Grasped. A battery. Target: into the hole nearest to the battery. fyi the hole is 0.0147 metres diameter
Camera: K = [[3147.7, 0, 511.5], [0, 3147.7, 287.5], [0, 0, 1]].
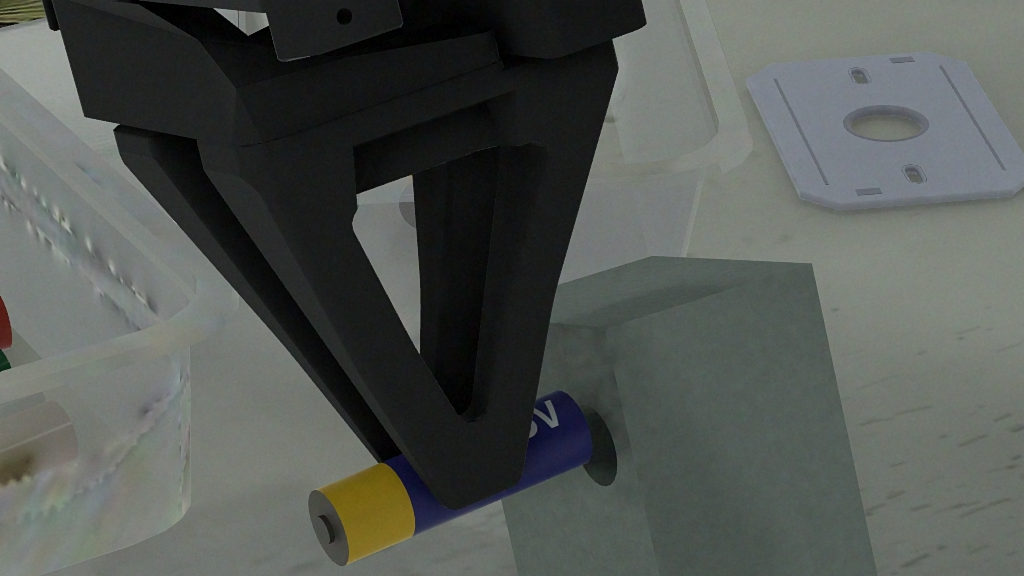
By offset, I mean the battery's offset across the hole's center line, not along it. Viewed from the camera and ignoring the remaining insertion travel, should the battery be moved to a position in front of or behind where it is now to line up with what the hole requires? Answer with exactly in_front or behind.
behind
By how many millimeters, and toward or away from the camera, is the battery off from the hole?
2 mm toward the camera.
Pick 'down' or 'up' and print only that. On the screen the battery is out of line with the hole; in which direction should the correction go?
down
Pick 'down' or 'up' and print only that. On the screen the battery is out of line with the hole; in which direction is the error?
up
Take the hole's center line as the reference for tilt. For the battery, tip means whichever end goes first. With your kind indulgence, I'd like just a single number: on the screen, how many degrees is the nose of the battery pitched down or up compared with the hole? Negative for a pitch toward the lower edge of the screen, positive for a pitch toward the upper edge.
+3.9°
